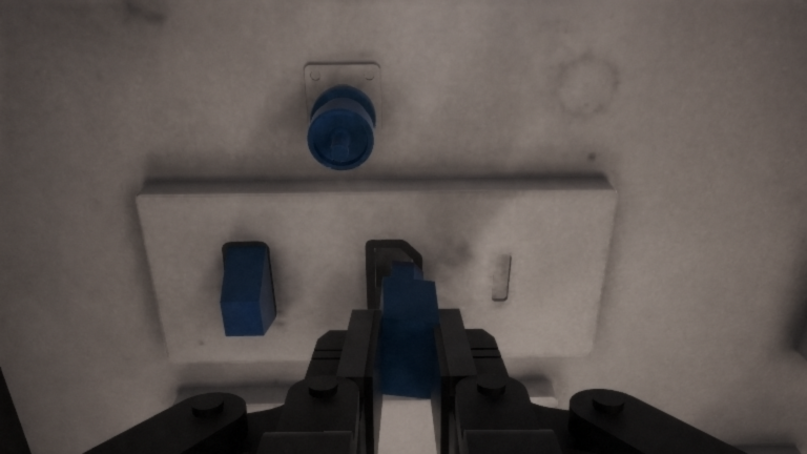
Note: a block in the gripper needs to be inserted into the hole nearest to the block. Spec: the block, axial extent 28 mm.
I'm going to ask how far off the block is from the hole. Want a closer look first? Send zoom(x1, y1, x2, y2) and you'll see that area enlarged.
zoom(320, 180, 500, 360)
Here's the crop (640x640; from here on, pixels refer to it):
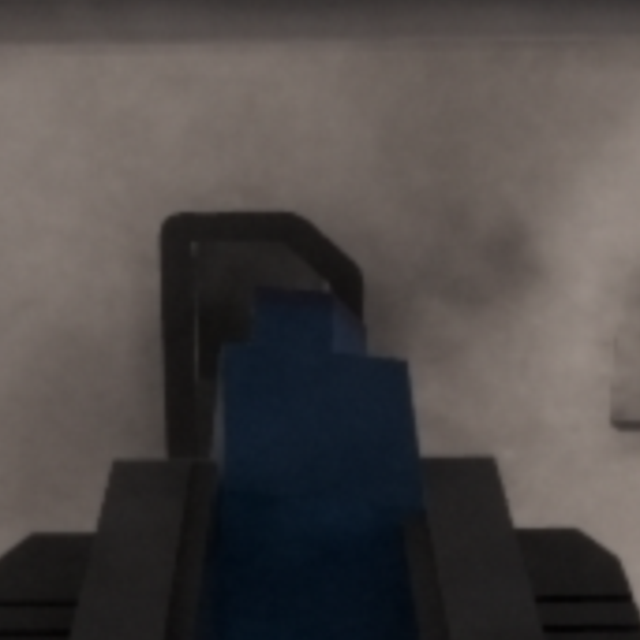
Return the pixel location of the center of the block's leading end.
(300, 395)
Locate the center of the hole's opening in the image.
(262, 354)
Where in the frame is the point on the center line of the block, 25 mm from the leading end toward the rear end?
(304, 610)
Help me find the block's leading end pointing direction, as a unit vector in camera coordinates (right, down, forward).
[-0.01, -0.46, 0.89]
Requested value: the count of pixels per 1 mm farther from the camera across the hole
11.7
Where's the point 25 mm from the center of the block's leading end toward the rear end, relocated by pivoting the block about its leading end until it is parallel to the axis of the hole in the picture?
(314, 612)
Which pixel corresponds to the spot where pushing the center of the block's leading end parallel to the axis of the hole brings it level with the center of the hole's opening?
(299, 375)
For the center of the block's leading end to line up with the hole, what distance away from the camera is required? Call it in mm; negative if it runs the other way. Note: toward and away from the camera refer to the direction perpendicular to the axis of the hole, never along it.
-2.0
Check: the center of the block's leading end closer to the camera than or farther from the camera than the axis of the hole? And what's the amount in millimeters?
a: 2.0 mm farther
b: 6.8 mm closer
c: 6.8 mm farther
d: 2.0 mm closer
a
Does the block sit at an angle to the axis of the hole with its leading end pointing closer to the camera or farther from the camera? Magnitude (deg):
0°
